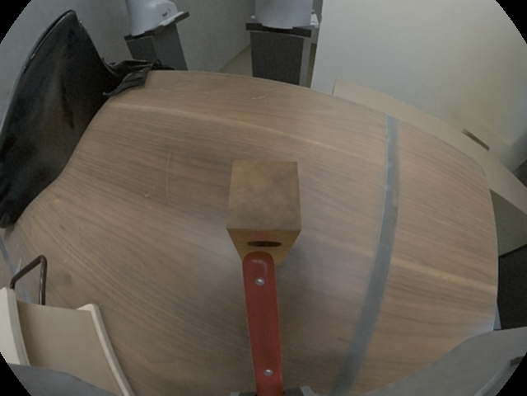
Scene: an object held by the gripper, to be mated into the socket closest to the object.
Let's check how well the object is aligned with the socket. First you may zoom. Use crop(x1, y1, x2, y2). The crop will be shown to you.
crop(160, 190, 330, 360)
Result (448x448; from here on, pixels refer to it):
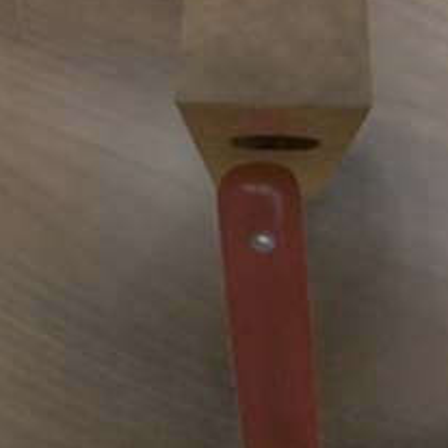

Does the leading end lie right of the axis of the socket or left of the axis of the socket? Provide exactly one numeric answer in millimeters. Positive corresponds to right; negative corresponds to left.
-4

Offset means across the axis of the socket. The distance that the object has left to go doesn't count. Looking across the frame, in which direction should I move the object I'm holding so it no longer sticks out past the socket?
To the right.

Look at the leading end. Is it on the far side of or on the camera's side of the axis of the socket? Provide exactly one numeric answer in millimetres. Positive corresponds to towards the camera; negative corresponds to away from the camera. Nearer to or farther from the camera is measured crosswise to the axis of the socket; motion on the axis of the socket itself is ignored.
-6

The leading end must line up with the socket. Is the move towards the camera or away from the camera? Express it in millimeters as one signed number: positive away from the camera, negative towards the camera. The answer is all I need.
-6

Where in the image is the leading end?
(256, 162)

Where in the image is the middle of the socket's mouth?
(275, 143)

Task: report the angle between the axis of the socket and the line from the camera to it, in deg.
76

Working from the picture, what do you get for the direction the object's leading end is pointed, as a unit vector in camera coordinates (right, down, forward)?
[-0.08, -0.90, 0.43]

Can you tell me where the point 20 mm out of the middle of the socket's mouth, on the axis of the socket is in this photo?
(272, 245)

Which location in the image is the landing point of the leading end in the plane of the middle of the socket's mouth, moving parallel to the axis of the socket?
(256, 149)
